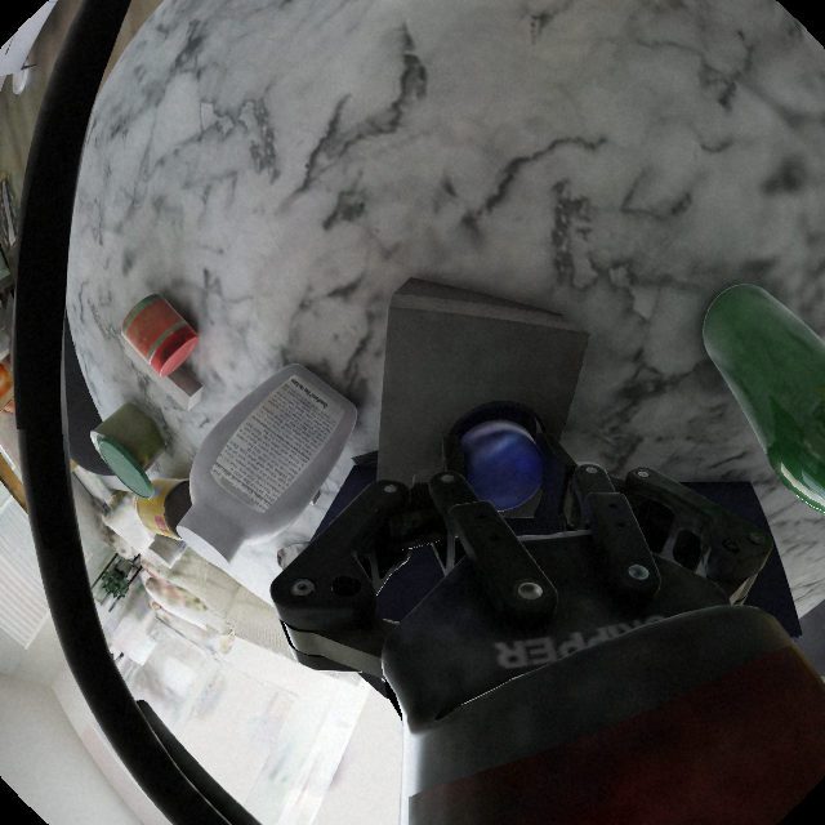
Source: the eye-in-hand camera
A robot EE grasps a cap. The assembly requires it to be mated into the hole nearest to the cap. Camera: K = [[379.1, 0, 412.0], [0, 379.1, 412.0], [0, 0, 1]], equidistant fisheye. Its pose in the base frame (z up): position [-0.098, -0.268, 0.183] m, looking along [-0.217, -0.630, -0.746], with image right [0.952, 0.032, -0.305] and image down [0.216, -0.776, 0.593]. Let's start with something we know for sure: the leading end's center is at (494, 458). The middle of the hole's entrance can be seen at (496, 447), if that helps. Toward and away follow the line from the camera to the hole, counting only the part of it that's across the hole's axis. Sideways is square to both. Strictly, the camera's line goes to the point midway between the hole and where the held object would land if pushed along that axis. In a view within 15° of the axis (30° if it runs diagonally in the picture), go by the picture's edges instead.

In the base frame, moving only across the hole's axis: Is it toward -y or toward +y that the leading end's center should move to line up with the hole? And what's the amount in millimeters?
3.7 mm +y
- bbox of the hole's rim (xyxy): [449, 404, 542, 485]

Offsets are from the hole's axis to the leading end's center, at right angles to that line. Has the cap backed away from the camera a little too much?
Yes

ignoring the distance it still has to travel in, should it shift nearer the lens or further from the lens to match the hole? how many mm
nearer the lens, 3.1 mm
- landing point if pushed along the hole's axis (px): (493, 454)

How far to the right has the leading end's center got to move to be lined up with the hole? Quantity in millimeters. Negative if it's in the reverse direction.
+2.4

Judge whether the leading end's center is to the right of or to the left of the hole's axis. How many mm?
2.4 mm left

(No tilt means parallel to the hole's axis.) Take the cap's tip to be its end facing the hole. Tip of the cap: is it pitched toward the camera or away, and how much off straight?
Away, 5°

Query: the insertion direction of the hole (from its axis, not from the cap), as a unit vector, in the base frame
[-0.29, -0.21, -0.93]
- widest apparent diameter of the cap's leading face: 84 px
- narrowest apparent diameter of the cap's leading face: 71 px
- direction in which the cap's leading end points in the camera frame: [0.02, -0.37, 0.93]
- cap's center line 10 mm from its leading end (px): (498, 469)

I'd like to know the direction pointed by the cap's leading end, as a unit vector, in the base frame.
[-0.26, -0.29, -0.92]
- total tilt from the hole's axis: 5°
